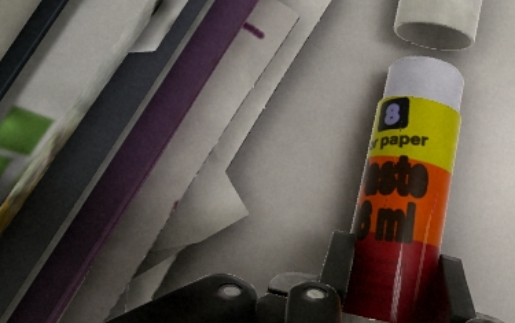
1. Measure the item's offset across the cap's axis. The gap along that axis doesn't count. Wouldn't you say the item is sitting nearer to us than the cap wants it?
No
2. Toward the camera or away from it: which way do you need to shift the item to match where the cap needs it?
Toward
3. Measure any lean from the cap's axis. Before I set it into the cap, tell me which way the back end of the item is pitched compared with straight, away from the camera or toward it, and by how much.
Toward the camera by 9°
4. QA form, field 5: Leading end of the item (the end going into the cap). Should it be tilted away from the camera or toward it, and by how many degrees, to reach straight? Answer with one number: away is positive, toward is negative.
-9°
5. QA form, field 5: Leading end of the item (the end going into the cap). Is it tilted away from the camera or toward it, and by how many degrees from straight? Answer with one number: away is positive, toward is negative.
9°
